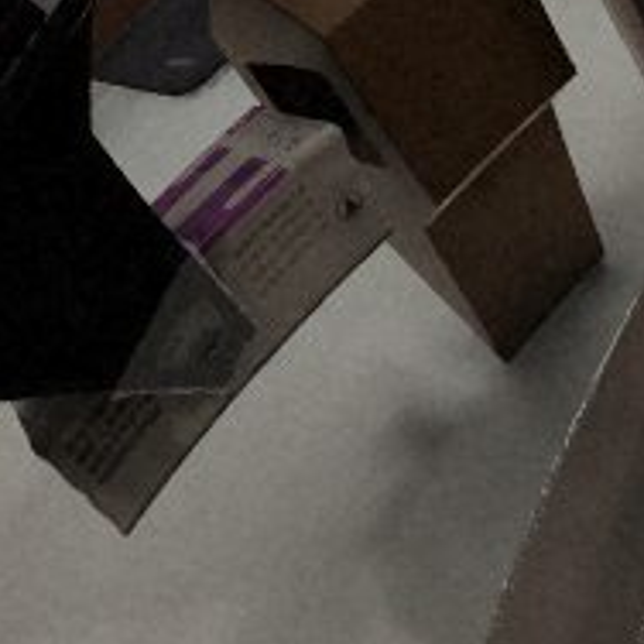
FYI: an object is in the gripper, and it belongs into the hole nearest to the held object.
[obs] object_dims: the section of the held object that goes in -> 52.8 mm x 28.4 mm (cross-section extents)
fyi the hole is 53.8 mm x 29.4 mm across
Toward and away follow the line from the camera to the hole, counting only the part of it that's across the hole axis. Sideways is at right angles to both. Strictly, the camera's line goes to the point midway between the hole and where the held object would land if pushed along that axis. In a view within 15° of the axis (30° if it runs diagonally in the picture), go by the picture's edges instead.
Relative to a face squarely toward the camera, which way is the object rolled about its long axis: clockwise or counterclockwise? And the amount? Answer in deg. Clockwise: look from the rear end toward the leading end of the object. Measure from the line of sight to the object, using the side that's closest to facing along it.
Clockwise, 20 deg

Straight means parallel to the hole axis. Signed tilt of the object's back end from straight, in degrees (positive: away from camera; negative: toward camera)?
-2°

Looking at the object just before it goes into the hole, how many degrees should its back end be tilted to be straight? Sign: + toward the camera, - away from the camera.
-2°

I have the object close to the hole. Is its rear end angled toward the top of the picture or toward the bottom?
Top

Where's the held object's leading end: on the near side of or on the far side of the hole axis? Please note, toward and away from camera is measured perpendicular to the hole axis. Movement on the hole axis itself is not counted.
Near side
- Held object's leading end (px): (322, 159)
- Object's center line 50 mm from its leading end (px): (140, 345)
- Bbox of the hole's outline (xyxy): [241, 60, 392, 171]
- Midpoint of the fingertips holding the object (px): (208, 329)
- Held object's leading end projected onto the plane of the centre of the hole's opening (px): (350, 130)
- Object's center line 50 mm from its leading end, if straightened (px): (155, 361)
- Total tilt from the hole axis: 6 deg
